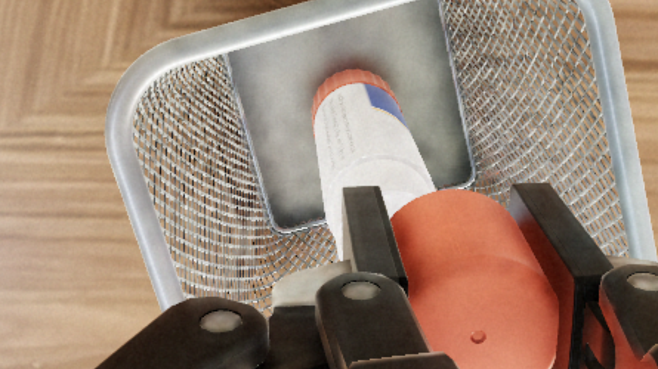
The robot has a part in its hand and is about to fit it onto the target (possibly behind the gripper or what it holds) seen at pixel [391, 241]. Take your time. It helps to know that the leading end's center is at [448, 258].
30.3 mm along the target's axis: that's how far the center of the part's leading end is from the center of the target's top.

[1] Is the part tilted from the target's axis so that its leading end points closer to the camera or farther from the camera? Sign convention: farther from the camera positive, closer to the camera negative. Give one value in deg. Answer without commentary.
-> -1
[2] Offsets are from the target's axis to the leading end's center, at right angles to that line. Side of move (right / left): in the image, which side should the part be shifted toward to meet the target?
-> Left
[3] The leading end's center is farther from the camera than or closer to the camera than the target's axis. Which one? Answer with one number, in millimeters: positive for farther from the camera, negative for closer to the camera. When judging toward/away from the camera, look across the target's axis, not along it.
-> -7.7
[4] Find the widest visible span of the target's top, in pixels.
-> 109
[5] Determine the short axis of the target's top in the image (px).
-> 99
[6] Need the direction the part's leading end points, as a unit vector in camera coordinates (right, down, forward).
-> [-0.04, -0.31, 0.95]
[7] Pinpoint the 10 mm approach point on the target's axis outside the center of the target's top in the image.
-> [397, 262]
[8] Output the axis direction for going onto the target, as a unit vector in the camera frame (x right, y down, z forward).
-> [-0.04, -0.28, 0.96]
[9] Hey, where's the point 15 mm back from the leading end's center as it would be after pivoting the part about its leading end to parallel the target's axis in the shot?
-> [465, 298]
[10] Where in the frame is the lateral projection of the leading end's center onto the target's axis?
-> [411, 312]
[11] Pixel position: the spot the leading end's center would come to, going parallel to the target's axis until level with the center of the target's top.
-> [422, 195]
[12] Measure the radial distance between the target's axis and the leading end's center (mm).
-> 12.2
